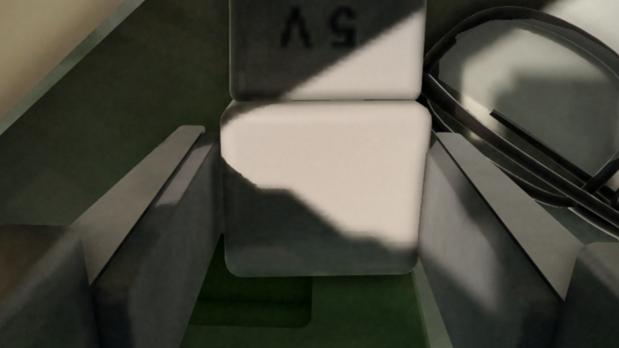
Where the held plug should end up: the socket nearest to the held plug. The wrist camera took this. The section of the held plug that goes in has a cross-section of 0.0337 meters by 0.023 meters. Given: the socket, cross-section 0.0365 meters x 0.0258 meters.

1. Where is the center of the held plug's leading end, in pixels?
[319, 250]
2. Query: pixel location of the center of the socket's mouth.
[218, 274]
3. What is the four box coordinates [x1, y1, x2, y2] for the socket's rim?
[98, 231, 314, 328]
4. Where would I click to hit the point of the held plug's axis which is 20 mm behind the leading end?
[319, 149]
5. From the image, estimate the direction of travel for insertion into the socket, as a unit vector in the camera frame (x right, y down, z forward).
[0.00, 0.85, 0.52]
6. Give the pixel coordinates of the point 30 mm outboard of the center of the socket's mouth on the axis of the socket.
[201, 131]
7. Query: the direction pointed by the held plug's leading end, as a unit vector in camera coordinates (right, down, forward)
[0.00, 0.95, 0.31]
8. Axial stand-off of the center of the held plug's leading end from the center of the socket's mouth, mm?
4 mm
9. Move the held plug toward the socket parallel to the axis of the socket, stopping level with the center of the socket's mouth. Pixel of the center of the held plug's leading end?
[318, 266]
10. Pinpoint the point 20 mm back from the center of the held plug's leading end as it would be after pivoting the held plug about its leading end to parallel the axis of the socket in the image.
[320, 158]
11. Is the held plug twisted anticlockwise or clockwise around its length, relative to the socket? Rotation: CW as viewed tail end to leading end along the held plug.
Anticlockwise
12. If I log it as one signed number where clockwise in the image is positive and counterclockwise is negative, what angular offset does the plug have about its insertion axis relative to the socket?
-4.2°
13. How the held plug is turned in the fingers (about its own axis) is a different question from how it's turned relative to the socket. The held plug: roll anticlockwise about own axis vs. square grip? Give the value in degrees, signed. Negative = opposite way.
+2.8
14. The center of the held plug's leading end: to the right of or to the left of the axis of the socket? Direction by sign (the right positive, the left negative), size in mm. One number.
+19
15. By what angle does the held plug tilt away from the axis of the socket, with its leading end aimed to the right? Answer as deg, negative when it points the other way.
-1.2
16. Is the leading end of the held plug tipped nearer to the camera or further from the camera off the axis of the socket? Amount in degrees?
13.6 degrees nearer
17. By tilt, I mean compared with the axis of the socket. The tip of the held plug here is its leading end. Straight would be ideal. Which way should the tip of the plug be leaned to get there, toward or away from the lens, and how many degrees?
Away from the lens, 13.6°
